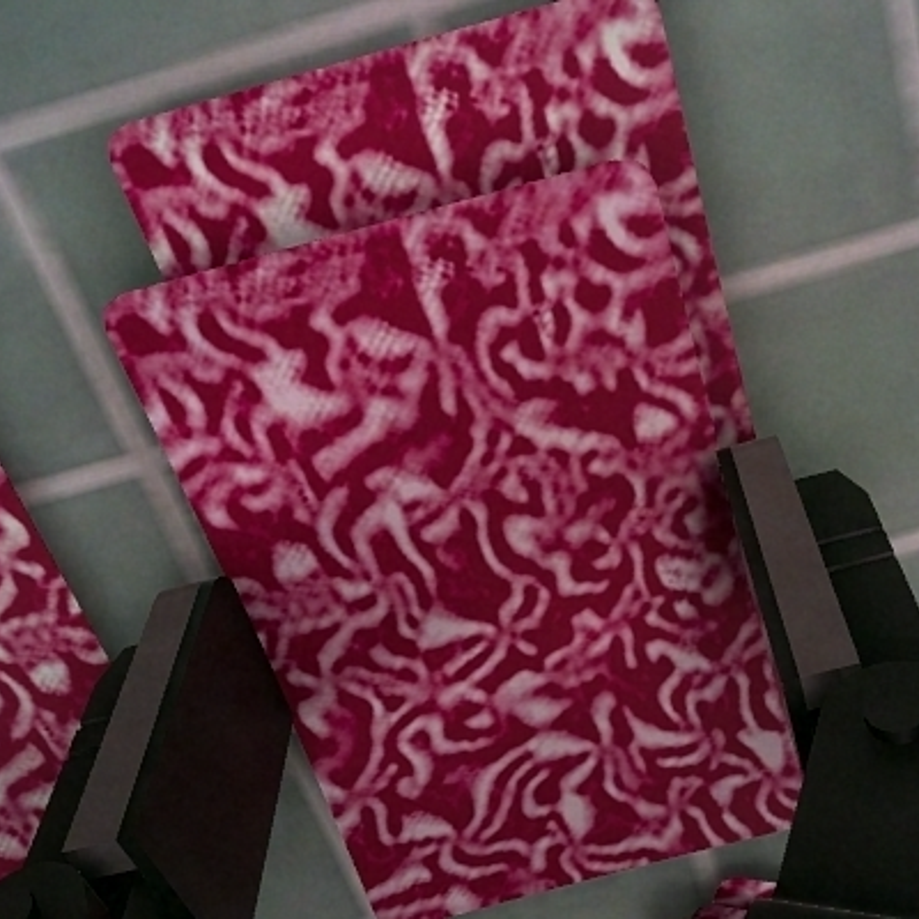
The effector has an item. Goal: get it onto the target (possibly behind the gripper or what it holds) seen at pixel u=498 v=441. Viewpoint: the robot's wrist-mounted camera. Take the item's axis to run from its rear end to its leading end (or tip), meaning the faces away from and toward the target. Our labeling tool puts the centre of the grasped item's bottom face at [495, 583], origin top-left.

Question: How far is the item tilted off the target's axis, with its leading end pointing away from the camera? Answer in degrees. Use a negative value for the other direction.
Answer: 0
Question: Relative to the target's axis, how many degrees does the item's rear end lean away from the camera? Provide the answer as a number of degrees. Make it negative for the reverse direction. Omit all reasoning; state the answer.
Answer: 0
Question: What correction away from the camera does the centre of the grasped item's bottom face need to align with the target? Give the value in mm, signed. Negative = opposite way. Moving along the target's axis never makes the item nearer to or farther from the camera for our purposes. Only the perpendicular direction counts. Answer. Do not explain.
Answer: -15.0
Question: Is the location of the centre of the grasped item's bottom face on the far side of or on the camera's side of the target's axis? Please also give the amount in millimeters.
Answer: Far side, 15.0 mm
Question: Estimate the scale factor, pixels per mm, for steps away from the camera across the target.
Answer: 8.1
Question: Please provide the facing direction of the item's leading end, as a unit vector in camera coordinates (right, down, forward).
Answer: [-0.05, -0.42, 0.91]
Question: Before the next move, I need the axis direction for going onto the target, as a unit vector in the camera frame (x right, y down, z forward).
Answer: [-0.04, -0.41, 0.91]
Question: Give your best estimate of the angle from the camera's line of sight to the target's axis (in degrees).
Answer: 24°
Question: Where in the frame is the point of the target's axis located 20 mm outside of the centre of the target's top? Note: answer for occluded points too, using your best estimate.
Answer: [490, 522]
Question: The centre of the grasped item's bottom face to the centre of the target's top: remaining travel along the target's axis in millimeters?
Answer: 6.0 mm
